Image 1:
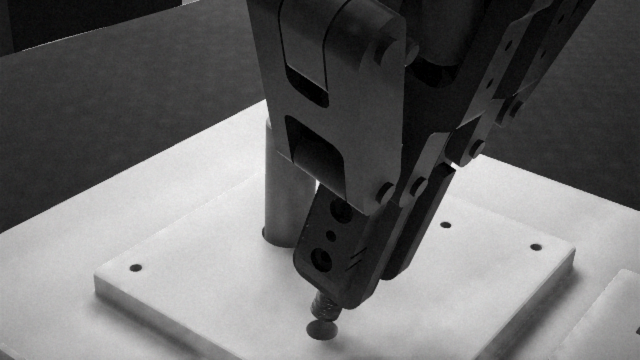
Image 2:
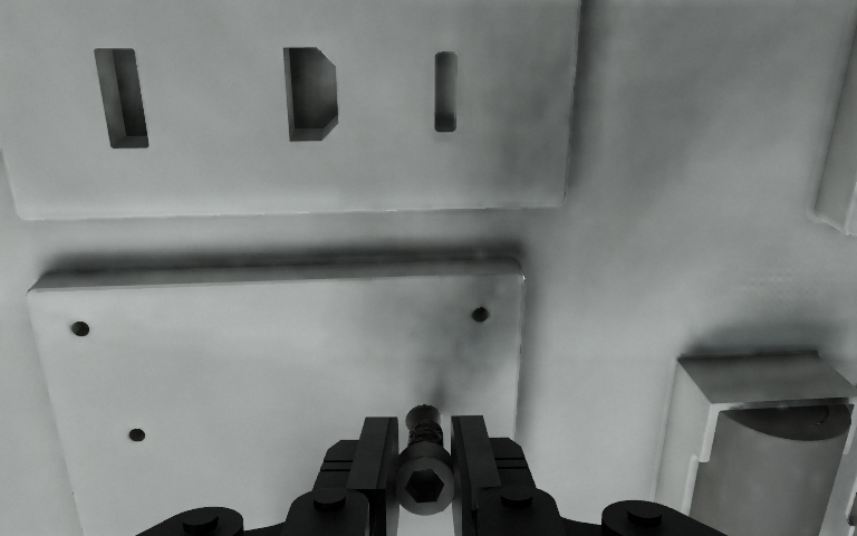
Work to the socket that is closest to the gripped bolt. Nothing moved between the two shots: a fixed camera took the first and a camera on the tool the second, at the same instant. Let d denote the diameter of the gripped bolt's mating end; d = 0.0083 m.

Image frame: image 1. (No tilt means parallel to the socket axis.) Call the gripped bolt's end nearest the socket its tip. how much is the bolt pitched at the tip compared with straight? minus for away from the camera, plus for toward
-5°
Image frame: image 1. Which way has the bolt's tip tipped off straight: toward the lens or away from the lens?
Away from the lens, by 5°.
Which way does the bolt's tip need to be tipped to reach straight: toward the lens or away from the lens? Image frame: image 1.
Toward the lens, by 5°.
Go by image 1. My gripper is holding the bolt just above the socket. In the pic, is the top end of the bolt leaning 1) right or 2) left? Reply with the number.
1
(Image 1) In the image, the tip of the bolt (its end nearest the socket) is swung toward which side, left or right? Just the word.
left
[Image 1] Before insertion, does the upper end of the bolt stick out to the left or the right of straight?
right
